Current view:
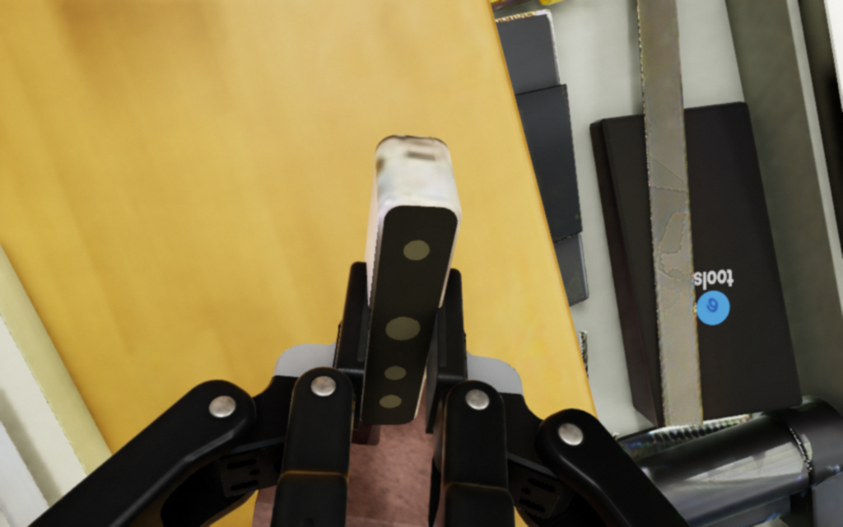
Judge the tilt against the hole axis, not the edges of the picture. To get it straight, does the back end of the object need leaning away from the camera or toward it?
Away from the camera
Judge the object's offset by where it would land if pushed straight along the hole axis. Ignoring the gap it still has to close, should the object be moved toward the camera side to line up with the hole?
No
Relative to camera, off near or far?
Near
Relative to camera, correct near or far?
Far
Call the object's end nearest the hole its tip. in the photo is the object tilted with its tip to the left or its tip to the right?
right
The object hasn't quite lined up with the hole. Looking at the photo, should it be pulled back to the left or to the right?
It should be pulled back to the left.
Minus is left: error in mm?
7.5 mm
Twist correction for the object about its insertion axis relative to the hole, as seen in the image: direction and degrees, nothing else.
clockwise 7°
